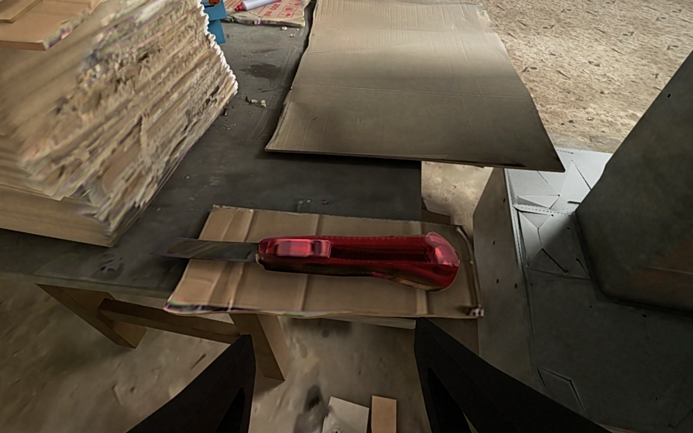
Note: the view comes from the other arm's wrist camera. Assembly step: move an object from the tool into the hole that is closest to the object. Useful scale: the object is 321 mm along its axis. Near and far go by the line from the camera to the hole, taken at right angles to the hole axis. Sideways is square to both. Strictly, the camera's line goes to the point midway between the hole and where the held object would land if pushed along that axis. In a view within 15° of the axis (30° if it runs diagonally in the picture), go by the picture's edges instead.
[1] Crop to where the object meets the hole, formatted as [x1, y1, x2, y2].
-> [160, 0, 260, 100]
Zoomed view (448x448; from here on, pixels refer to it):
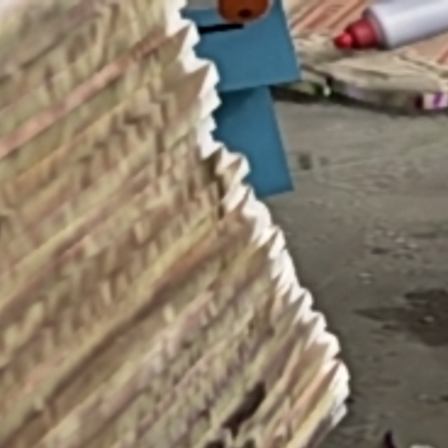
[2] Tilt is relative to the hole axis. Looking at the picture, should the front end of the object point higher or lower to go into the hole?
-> higher
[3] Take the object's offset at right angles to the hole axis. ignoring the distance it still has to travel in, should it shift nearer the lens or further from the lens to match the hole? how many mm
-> nearer the lens, 2 mm
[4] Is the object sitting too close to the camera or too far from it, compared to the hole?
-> Too far
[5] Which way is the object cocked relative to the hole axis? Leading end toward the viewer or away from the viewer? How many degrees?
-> Unclear from this view: probably between 4.0° toward and 34.0° away. A closer look or another angle would help.
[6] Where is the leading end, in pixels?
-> (244, 22)
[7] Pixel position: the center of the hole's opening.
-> (217, 28)
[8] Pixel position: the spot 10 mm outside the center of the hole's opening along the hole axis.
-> (227, 26)
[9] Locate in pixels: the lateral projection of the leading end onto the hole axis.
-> (236, 25)
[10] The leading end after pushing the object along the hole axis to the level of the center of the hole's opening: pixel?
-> (225, 24)
